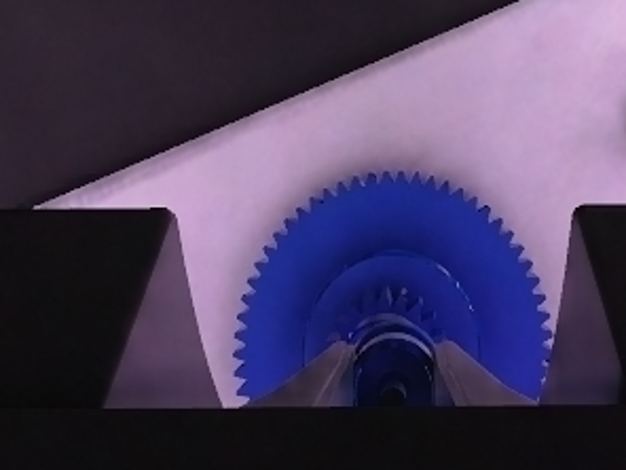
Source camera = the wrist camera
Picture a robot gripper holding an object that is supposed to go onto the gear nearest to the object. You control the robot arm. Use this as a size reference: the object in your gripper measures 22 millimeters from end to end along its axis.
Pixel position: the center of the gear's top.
(382, 373)

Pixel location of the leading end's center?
(395, 374)

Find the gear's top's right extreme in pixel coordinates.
(429, 373)

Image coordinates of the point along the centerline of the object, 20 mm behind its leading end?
(393, 401)

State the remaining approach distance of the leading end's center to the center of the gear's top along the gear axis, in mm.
Unclear from nearly end-on: roughly 12 to 33 mm. A side view would settle it.

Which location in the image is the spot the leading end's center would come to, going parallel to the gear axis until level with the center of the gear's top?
(398, 358)

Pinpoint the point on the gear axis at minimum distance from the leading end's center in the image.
(378, 391)

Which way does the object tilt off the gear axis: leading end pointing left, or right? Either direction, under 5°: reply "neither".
neither

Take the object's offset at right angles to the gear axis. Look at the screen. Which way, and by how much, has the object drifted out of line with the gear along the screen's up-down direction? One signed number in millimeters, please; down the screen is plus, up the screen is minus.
-2.1 mm

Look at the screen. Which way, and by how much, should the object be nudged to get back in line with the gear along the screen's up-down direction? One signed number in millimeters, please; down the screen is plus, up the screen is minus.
+2.1 mm

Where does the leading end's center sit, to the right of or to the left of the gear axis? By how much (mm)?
Right, 2.6 mm

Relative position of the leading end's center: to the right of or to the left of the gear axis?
Right
